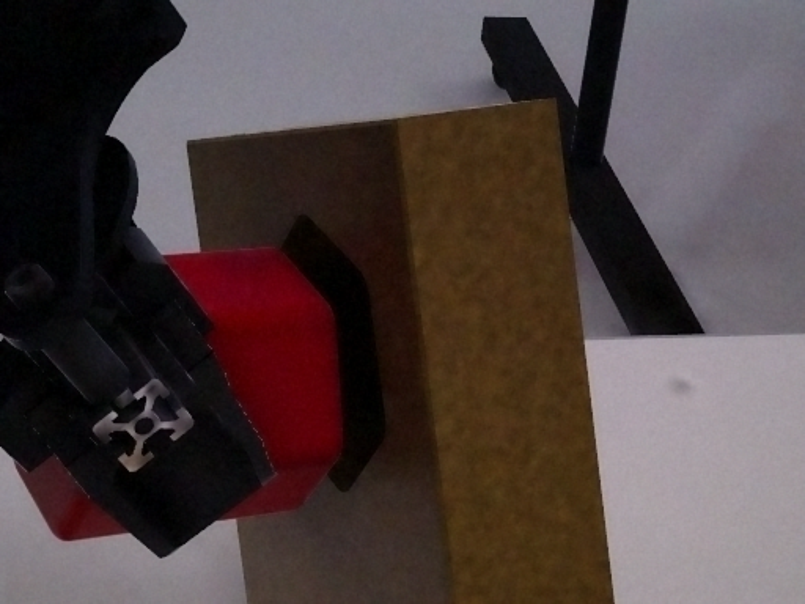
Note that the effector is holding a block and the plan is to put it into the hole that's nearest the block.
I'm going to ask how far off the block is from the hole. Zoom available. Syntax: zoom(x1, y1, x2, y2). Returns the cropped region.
zoom(100, 114, 590, 604)
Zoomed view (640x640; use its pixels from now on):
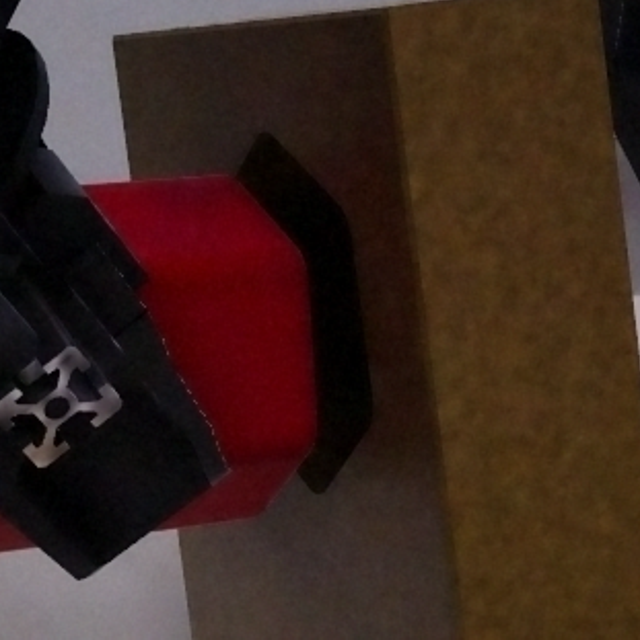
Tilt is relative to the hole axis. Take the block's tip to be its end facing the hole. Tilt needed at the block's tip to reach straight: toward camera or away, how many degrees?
Toward, 2.2°
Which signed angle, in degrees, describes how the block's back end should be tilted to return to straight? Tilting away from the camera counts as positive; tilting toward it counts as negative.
+2.2°
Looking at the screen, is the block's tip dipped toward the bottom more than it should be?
Yes
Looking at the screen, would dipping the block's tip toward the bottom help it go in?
No
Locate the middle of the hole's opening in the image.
(290, 312)
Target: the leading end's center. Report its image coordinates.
(251, 344)
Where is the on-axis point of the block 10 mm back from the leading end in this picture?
(177, 352)
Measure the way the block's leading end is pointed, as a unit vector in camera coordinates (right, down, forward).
[0.88, -0.08, 0.47]
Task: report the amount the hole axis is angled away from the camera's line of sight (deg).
66.3
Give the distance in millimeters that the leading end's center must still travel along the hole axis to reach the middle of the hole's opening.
5.7 mm
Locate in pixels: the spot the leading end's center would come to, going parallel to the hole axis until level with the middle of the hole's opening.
(292, 336)
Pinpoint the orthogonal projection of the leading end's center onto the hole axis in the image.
(249, 320)
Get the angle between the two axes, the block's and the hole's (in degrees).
4.7
